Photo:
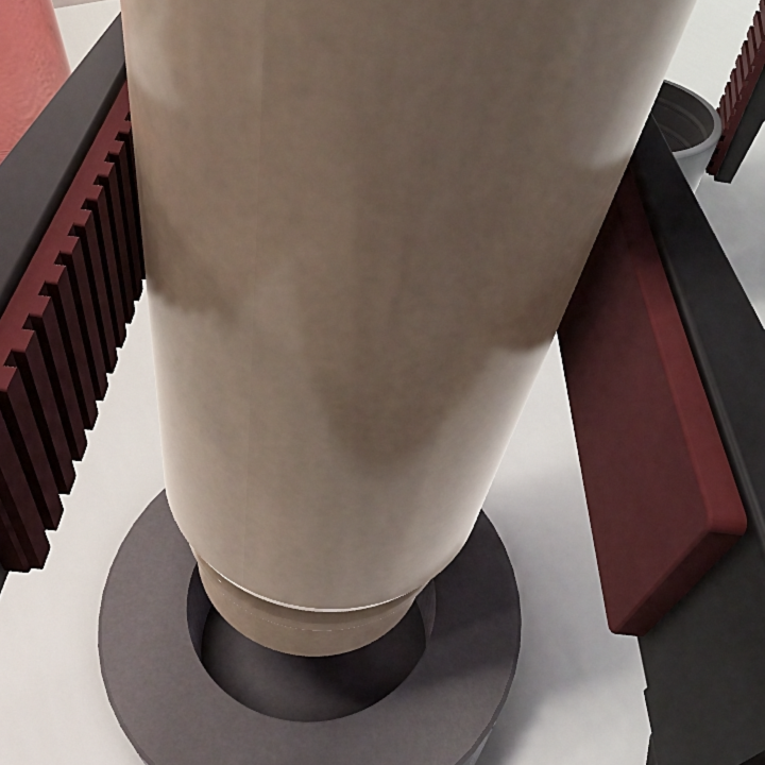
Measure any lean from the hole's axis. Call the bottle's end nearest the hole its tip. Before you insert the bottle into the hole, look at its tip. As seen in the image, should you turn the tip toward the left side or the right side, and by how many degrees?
The right side, 6 degrees

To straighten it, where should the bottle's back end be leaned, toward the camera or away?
It should be leaned toward the camera.

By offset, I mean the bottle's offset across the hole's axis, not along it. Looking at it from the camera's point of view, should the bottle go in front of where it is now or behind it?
front
